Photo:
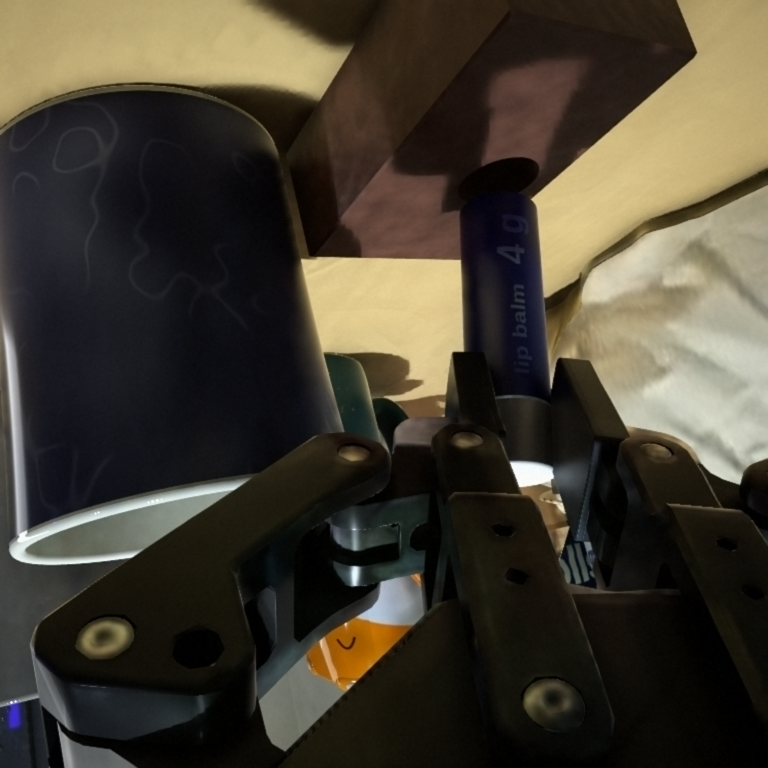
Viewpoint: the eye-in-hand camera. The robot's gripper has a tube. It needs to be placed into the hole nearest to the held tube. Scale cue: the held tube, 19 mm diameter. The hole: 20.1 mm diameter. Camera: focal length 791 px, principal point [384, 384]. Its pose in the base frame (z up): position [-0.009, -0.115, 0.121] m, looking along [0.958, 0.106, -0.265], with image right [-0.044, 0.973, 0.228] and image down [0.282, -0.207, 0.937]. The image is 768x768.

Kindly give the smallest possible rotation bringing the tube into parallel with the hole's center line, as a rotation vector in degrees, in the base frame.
[-14, 6, 0]
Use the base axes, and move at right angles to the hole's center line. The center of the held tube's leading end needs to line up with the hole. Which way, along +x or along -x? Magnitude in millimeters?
-x, 6.5 mm
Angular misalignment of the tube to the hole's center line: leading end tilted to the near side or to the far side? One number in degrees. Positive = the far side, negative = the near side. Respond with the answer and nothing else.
11
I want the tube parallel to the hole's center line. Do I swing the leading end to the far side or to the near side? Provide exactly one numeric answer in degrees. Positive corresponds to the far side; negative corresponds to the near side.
-11
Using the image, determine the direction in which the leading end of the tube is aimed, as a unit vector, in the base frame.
[0.11, 0.24, -0.96]
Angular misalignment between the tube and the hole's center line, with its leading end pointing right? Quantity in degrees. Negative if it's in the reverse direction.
11
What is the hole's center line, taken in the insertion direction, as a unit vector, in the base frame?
[0.00, 0.00, -1.00]
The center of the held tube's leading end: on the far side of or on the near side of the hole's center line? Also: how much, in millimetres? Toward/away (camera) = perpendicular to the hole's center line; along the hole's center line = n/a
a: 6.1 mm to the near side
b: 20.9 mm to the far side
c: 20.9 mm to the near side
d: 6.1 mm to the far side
d
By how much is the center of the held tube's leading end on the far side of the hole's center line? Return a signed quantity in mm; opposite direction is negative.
6.1
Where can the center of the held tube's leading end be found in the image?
[498, 213]
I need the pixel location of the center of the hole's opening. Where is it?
[498, 181]
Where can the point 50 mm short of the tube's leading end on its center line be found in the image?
[508, 402]
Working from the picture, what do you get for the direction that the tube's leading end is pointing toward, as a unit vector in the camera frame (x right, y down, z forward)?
[0.01, -0.92, 0.38]
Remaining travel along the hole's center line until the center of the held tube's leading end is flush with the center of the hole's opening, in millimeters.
5.0 mm
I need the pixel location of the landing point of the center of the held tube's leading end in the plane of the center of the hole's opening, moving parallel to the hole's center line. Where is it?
[492, 195]
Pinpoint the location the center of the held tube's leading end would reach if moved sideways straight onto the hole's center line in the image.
[503, 199]
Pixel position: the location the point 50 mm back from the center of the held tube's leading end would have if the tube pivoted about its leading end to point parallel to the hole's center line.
[556, 404]
